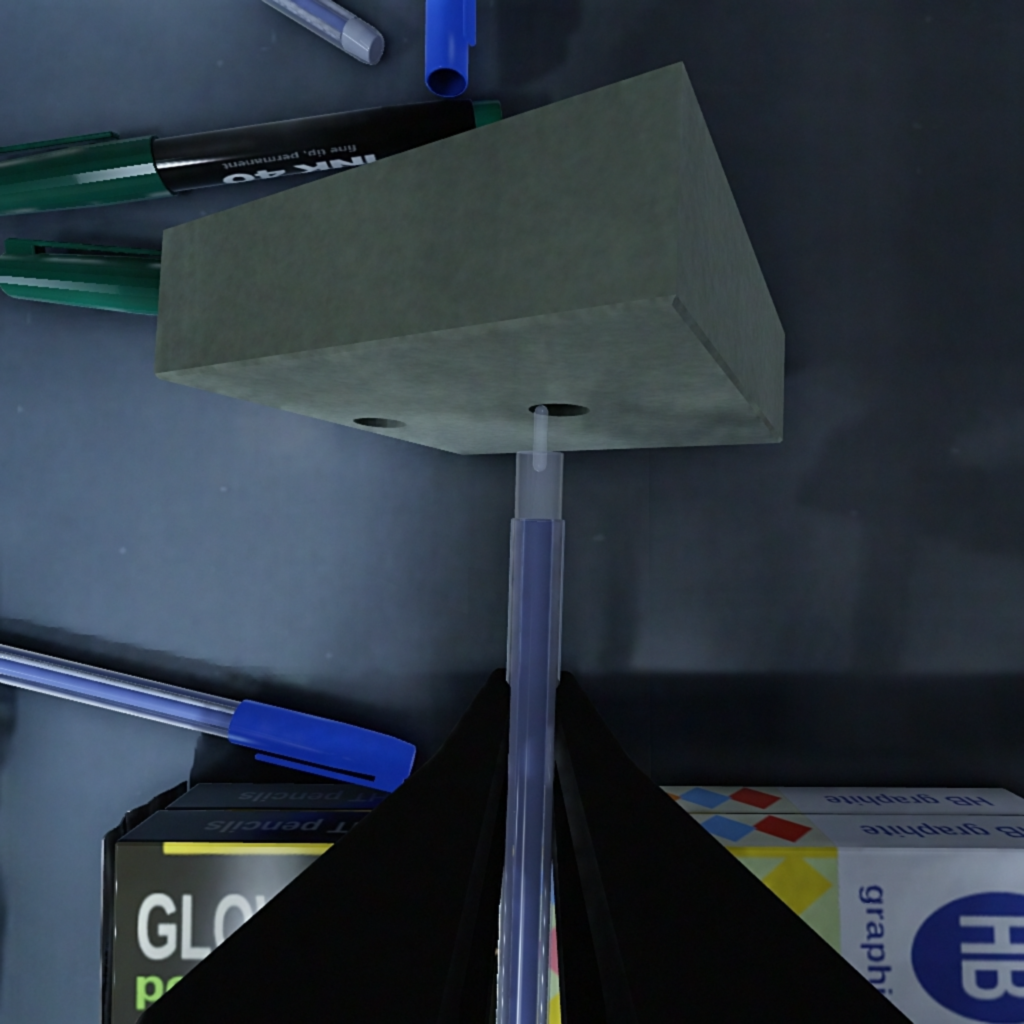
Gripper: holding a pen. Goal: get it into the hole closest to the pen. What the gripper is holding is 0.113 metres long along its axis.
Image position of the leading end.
(541, 405)
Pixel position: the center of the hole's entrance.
(559, 410)
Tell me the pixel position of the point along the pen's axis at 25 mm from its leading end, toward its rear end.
(536, 559)
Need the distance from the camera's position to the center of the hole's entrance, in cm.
11.0 cm
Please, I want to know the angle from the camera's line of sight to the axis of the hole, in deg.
78°
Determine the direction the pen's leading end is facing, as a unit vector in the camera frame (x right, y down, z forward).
[0.03, -1.00, -0.01]
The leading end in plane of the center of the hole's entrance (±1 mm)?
Yes
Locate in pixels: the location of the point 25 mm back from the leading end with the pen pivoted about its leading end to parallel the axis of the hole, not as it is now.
(535, 560)
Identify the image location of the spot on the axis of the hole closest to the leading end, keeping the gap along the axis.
(559, 411)
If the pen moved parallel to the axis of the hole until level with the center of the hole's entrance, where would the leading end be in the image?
(541, 404)
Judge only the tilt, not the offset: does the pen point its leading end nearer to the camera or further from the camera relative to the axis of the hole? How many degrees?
Nearer, 3°
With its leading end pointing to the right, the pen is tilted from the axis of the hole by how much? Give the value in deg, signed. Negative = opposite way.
0
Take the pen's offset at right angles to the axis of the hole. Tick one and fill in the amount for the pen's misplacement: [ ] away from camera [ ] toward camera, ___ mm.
Toward camera, 4.4 mm
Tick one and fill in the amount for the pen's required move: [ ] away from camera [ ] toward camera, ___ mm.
Away from camera, 4.4 mm
